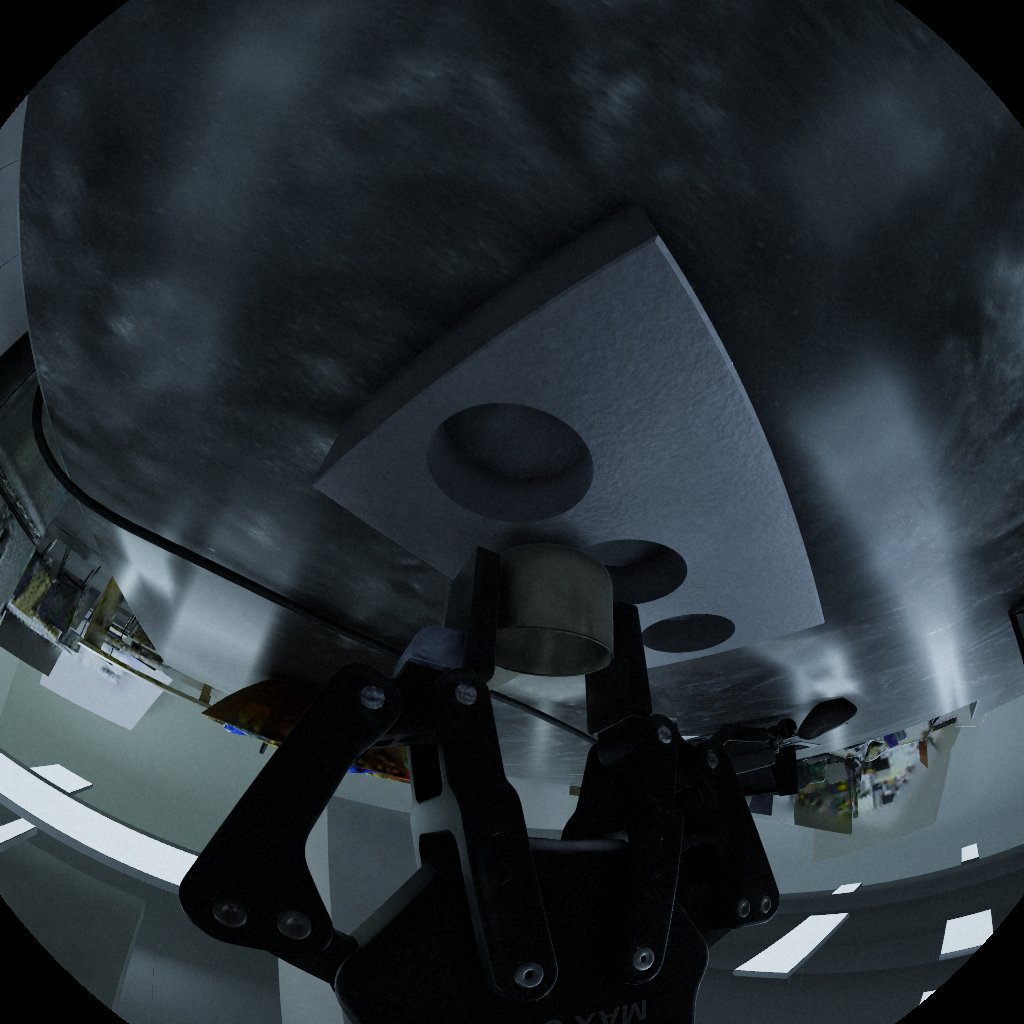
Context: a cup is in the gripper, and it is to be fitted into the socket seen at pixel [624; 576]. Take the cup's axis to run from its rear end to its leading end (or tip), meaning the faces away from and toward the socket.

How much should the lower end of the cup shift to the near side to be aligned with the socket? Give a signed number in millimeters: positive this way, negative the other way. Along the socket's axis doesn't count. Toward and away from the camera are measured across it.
-8.3
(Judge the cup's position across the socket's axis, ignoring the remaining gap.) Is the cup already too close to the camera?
Yes
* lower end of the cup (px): (548, 572)
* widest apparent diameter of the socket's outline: 126 px
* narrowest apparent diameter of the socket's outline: 65 px
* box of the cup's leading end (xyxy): [490, 539, 606, 598]
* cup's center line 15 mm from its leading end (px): (544, 616)
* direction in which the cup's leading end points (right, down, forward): [0.12, -0.79, 0.60]
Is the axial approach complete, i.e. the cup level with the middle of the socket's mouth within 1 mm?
no
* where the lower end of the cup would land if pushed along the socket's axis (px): (549, 561)
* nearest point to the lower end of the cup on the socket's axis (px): (625, 587)
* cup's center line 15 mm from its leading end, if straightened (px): (544, 615)
